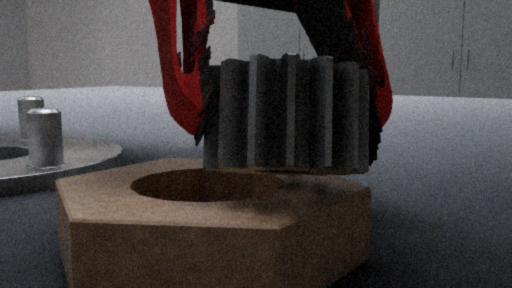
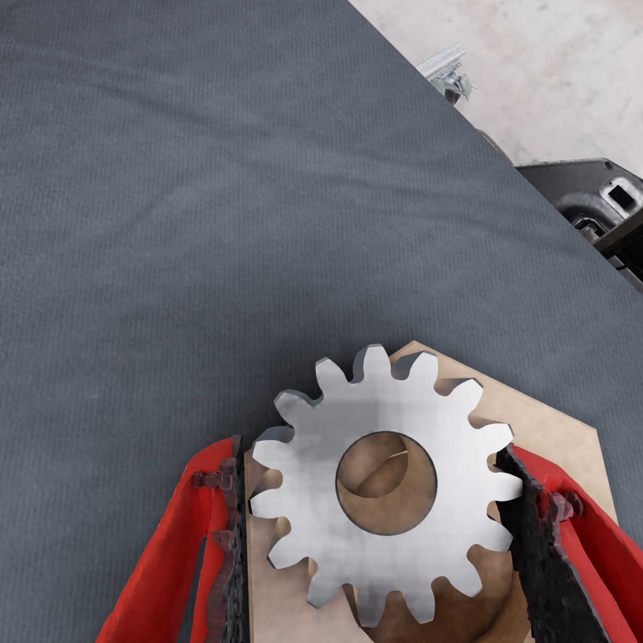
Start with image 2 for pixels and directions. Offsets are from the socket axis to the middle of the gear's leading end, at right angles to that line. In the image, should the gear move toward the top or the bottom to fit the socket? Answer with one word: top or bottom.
bottom
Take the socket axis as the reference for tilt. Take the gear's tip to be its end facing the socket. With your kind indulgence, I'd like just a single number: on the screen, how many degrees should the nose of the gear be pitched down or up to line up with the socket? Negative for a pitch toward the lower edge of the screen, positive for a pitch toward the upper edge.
-13°
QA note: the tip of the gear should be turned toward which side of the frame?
Left
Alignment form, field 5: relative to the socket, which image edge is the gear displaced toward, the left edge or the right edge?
Left edge
